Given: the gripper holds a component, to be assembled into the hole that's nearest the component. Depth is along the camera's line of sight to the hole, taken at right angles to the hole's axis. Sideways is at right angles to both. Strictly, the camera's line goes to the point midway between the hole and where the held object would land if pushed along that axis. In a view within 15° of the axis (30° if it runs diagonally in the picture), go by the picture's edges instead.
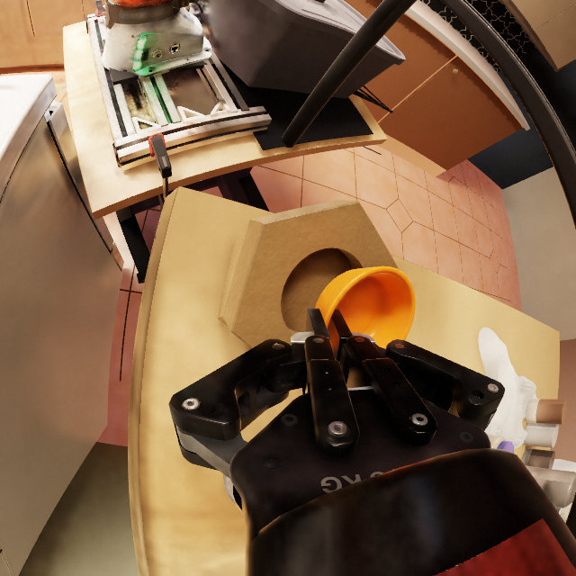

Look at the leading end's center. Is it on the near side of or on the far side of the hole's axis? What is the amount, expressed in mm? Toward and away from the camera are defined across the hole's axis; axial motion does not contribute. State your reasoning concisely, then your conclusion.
Leading end at (349, 310), hole at (327, 297)
Gap along the axis ≈ 18.1 mm
Pushed straight in, it lands at (336, 301)
Its miss has a component of 9.6 px to the far side
Scale that way ≈ 1.05 px/mm
Offset = 9.6 / 1.05 = 9.1 mm
Answer: 9.1 mm to the far side
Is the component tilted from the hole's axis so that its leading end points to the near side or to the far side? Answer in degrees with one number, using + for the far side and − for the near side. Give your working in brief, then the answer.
Leading end at (349, 310)
20 mm back along its center line: (367, 321)
If it were straight, that would be at (367, 321)
The difference has a component of 0.2 px to the far side
At about 1.04 px/mm, that's 0.2 / 1.04 = 0.2 mm
Its back end leans asin(0.2 / 20) = 1° that way, so its leading end points to the near side
Answer: -1
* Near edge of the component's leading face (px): (320, 291)
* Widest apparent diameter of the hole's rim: 99 px
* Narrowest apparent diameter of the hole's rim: 79 px
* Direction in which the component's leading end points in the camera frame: [-0.40, -0.32, 0.86]
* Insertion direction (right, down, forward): [-0.40, -0.30, 0.87]
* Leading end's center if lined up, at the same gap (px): (340, 306)
